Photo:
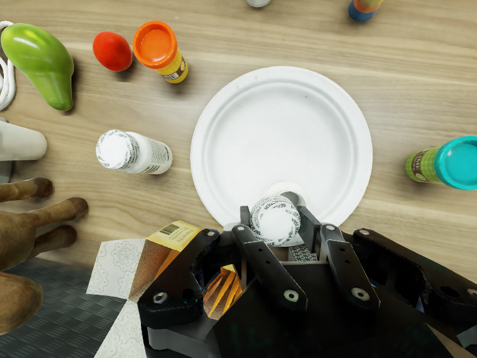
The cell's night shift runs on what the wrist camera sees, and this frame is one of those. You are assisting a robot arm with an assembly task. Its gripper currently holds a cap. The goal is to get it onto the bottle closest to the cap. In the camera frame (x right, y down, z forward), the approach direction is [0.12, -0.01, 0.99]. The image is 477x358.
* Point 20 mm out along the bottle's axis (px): (293, 211)

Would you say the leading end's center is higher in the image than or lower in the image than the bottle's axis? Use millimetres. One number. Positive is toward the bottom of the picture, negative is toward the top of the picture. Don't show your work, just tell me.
5

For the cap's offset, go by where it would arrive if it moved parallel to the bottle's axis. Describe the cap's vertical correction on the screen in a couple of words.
Move it up
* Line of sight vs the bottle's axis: 12 degrees
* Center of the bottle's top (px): (289, 207)
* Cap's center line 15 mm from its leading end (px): (275, 223)

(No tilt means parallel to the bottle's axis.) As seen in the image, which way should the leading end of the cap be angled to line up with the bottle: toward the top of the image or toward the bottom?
bottom

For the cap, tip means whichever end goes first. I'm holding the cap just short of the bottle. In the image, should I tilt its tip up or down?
Down
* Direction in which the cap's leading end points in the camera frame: [0.00, -0.32, 0.95]
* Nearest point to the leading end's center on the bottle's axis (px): (290, 208)

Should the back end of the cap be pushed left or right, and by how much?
Left, 7°

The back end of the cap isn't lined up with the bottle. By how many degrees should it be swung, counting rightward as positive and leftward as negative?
-7°

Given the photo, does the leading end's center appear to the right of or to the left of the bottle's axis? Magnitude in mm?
Left, 15 mm

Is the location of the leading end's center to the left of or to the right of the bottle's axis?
Left
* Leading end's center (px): (272, 214)
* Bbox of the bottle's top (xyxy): [271, 189, 308, 225]
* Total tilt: 19 degrees
